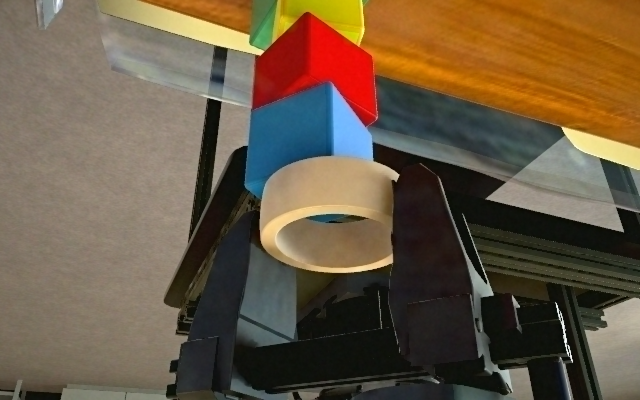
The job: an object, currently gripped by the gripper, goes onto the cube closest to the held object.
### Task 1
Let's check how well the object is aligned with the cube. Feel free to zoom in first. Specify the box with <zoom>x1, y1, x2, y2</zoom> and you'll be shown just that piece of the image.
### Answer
<zoom>160, 40, 490, 370</zoom>
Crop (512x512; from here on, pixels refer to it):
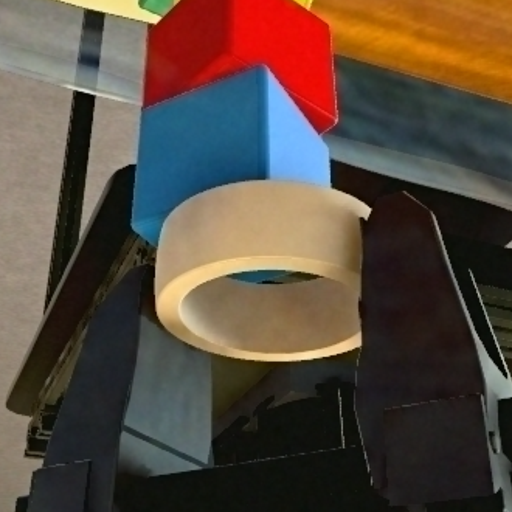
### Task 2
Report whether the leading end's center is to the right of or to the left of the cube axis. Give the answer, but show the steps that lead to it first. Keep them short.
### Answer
Leading end at (273, 242), cube at (236, 247)
Gap along the axis ≈ 2.7 mm
Pushed straight on, it lands at (273, 229)
Its miss has a component of 36.9 px to the right
Scale that way ≈ 5.34 px/mm
Offset = 36.9 / 5.34 = 6.9 mm
=> right
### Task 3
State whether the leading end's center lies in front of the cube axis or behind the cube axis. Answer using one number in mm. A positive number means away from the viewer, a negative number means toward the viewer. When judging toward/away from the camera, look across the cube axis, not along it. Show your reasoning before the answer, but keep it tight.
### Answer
Leading end at (273, 242), cube at (236, 247)
Gap along the axis ≈ 2.7 mm
Pushed straight on, it lands at (273, 229)
Its miss has a component of 17.3 px toward the viewer
Scale that way ≈ 2.8 px/mm
Offset = 17.3 / 2.8 = 6.2 mm
=> -6.2
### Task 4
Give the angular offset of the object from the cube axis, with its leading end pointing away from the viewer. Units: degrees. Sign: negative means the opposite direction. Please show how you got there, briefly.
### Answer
If it were straight, the object would be seen about 59° from end-on
It's seen about 59° from end-on
Its back end leans 59 - 59 = 0°
=> 0
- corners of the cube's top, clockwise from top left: (126, 230), (266, 185), (338, 263), (212, 297)
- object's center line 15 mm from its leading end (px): (274, 316)
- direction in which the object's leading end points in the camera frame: [0.01, -0.86, 0.51]
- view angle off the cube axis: 59°
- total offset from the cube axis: 9.3 mm
